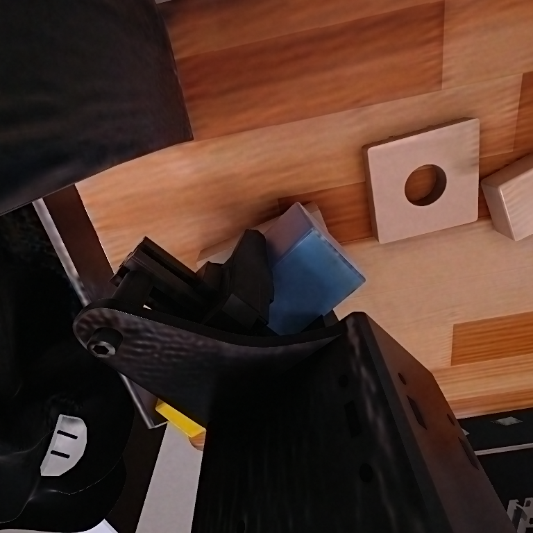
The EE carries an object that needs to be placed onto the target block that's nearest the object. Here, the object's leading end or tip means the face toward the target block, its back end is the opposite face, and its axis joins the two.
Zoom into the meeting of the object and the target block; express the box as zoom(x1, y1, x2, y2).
zoom(120, 170, 350, 400)
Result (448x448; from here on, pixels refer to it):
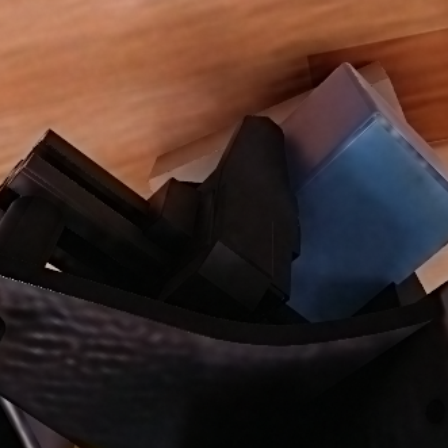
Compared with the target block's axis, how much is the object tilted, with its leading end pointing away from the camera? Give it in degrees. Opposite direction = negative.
-1
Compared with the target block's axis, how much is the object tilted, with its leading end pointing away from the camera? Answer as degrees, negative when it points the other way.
-1
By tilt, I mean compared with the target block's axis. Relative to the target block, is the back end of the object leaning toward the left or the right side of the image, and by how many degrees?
Toward the right side, 4 degrees
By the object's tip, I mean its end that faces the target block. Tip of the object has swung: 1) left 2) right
1
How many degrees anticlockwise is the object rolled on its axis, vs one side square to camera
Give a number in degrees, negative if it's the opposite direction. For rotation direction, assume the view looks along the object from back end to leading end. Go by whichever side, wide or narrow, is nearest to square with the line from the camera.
35
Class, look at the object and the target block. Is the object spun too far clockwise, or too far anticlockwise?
anticlockwise
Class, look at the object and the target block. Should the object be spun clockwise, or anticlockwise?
clockwise
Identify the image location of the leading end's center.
(288, 202)
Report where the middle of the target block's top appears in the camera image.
(289, 183)
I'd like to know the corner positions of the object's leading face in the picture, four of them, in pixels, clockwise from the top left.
(145, 253), (344, 58), (435, 150), (241, 321)
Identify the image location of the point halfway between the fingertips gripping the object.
(294, 212)
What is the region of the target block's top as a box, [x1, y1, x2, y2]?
[144, 75, 432, 276]
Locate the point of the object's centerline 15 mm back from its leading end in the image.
(295, 238)
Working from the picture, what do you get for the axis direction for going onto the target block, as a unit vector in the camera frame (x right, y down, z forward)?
[-0.02, -0.44, 0.90]
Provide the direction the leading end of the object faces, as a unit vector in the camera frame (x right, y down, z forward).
[-0.10, -0.45, 0.89]
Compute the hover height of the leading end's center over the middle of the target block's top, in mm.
10
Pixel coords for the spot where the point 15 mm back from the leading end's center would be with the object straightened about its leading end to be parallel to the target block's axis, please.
(289, 237)
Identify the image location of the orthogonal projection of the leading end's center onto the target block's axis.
(290, 204)
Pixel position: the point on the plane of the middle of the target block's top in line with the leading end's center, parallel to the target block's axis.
(287, 182)
